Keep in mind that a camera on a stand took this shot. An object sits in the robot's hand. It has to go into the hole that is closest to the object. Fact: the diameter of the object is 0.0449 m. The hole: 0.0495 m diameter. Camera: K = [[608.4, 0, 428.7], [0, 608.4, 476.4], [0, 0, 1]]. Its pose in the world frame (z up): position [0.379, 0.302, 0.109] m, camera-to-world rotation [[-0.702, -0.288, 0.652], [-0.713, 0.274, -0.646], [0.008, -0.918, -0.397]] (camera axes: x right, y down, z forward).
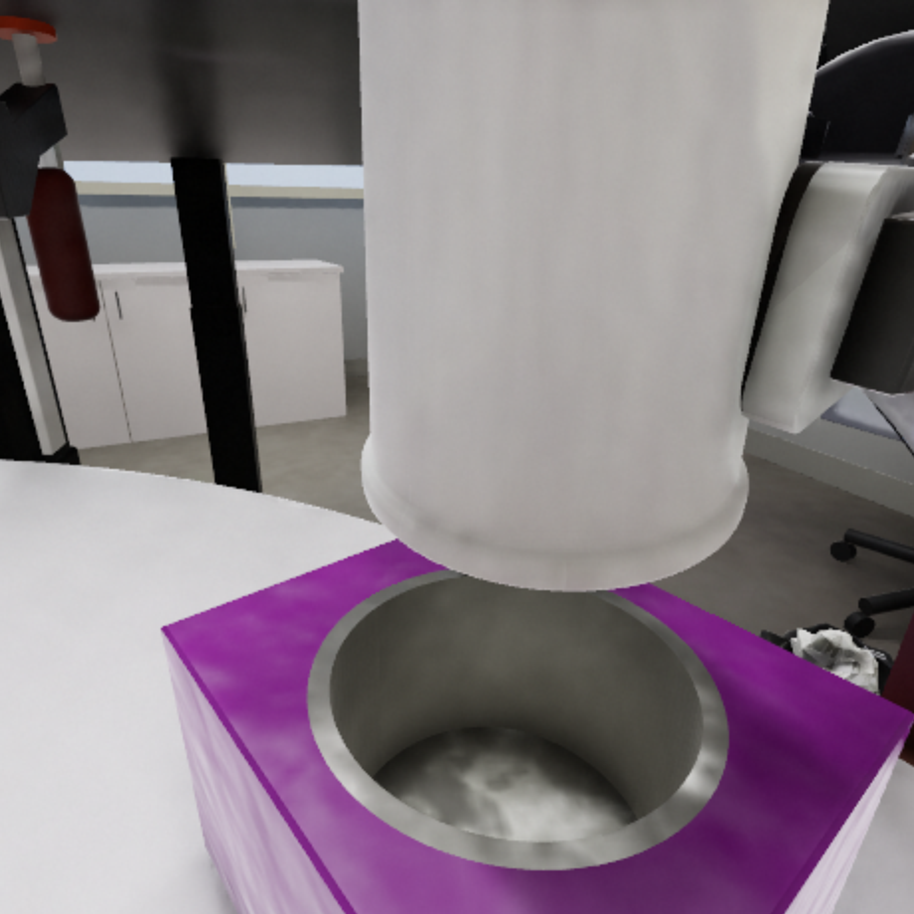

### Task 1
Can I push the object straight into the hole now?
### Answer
No. Swing the object's tail end 9.6° farther from the camera, pivoting on its lower end. Move the object 2.3 mm left and 3.6 mm closer to the camera. Then push it straight in.
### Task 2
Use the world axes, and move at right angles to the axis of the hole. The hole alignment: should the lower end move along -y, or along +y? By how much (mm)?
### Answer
+y, 4.3 mm
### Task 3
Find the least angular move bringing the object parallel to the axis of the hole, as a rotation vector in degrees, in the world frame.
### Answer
[9, 4, 0]
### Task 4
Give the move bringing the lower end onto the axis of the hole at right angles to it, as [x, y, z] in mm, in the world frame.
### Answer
[-0.2, 4.3, 0.0]
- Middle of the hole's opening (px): (510, 672)
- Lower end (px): (544, 474)
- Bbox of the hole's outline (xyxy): [329, 575, 702, 841]
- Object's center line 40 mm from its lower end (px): (566, 96)
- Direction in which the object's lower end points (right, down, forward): [0.05, 0.84, 0.54]
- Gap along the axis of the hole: 28.6 mm
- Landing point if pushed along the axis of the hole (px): (527, 657)
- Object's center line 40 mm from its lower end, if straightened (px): (577, 101)
